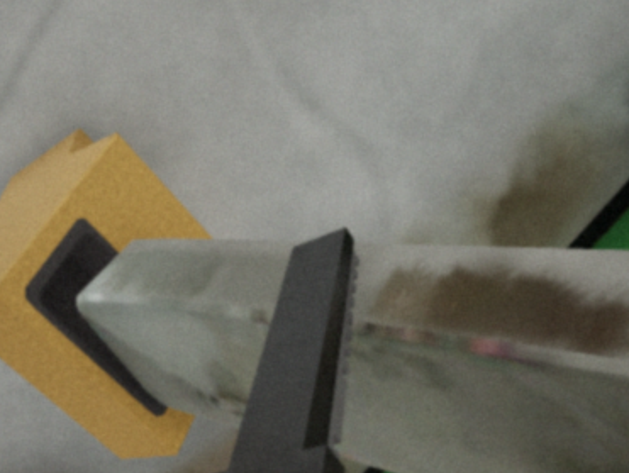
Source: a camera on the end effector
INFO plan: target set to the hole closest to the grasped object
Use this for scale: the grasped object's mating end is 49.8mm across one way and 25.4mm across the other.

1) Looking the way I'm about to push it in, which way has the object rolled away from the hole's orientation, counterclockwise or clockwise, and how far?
Clockwise, 5°.
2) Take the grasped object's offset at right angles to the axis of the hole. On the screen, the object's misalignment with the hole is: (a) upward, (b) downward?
(b) downward
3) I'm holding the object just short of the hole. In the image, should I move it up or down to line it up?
up
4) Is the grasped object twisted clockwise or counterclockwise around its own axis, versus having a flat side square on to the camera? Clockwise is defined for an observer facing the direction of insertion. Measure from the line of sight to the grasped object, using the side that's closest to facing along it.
clockwise
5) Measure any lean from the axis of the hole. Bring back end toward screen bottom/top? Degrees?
Toward screen top, 12°
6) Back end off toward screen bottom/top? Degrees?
Toward screen bottom, 12°
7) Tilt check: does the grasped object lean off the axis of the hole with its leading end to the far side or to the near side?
far side
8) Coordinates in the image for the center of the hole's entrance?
(121, 318)
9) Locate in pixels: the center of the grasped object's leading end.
(141, 322)
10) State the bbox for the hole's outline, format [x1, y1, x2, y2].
[34, 228, 193, 407]
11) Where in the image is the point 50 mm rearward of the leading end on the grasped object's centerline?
(243, 341)
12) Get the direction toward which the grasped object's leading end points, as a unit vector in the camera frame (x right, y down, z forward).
[-0.69, 0.04, 0.72]
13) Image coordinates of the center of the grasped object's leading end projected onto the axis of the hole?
(137, 314)
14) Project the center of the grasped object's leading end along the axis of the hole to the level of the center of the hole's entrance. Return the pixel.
(124, 326)
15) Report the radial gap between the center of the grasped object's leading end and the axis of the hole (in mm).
3 mm
